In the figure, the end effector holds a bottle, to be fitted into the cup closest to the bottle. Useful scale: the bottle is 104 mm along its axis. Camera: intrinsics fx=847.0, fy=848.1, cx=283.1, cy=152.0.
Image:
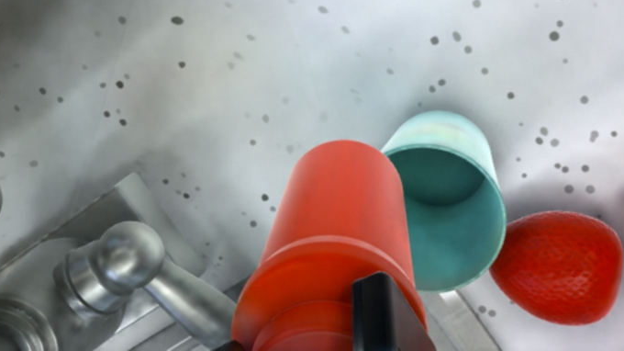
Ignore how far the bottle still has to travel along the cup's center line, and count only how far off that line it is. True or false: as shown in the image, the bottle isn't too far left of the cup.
False

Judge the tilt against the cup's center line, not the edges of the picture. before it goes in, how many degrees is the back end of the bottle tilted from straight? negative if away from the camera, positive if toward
-1.6°

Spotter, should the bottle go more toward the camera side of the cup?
No

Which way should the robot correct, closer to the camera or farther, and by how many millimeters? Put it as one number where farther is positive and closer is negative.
+10.4 mm

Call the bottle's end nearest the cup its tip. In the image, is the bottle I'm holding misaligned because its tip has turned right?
No
